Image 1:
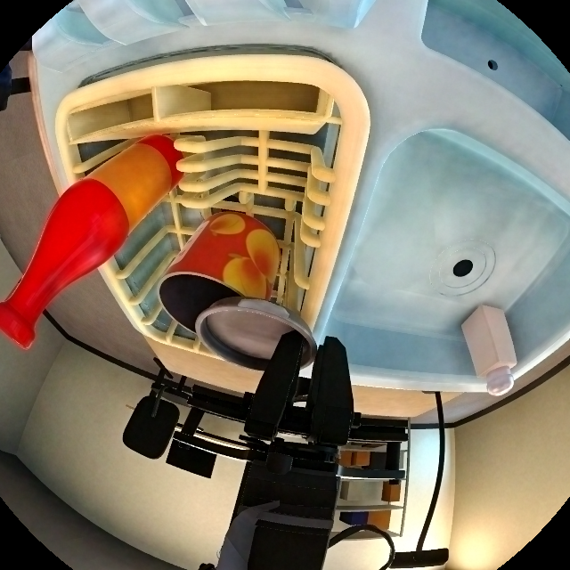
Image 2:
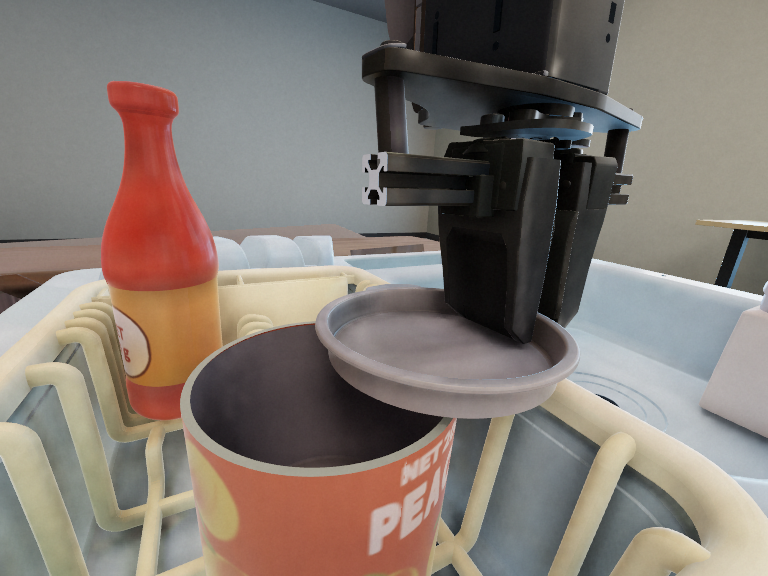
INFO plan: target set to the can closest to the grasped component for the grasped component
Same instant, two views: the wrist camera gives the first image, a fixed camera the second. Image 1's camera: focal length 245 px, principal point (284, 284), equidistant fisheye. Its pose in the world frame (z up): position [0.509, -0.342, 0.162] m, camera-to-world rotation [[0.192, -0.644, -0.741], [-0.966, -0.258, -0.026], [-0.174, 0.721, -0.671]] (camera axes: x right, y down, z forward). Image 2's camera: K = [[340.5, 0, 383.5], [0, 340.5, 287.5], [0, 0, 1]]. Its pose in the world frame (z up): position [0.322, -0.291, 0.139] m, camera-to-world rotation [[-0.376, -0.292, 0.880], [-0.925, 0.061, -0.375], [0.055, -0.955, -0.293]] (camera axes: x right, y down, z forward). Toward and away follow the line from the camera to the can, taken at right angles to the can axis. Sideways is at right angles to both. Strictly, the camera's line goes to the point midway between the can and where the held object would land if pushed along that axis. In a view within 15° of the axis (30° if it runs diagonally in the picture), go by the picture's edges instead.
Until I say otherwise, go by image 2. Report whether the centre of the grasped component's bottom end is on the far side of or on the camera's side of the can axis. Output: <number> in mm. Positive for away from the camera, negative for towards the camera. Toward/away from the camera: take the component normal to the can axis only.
10.7

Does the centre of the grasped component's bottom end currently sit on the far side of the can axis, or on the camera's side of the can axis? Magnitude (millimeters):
10.7 mm to the far side

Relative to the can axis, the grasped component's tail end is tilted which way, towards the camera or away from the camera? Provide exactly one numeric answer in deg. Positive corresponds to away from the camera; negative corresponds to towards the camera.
1.6

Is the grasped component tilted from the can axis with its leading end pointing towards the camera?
Yes
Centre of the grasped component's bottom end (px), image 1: (257, 333)
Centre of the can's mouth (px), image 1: (207, 313)
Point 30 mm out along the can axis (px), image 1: (187, 361)
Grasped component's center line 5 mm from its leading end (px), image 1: (255, 340)
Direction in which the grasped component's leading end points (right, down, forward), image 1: [0.16, -0.71, 0.69]
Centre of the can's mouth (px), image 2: (329, 371)
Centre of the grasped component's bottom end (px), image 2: (437, 349)
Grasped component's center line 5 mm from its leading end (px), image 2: (439, 332)
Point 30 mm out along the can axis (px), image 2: (330, 250)
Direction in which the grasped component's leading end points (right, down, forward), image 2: [-0.06, 0.96, 0.27]
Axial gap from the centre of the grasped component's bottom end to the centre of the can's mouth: 2.4 mm
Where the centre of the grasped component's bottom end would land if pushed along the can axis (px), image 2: (436, 357)
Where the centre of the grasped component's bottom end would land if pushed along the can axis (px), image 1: (258, 329)

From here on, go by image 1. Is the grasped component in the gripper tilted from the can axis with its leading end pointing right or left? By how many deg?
0.4° left
